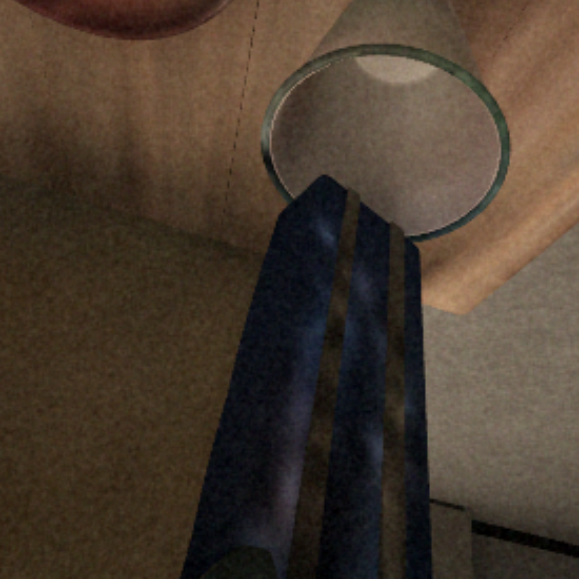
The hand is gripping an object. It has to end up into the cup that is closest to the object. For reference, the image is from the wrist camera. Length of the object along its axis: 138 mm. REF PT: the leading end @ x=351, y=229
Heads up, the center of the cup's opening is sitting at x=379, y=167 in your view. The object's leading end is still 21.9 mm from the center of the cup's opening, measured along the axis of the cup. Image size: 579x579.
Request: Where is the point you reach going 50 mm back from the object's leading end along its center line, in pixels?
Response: x=338, y=324
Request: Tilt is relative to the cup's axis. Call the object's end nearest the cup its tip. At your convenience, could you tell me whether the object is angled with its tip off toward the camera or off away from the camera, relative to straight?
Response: Away
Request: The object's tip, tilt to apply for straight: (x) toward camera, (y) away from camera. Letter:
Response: x
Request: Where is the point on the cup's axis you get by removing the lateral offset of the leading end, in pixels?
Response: x=374, y=203
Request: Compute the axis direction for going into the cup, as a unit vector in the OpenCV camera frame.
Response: [0.15, -0.76, 0.63]
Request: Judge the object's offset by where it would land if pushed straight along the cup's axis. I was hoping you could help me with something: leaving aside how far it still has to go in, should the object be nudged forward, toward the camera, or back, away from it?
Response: forward
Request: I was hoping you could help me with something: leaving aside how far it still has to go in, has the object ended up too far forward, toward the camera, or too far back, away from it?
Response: back
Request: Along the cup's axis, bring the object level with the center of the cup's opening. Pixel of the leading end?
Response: x=357, y=193
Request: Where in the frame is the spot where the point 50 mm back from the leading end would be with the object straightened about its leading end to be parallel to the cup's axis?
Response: x=332, y=333
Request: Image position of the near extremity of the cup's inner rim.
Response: x=400, y=56
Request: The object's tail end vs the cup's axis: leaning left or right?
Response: right
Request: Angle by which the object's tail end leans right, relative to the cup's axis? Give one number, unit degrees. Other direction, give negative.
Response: 2
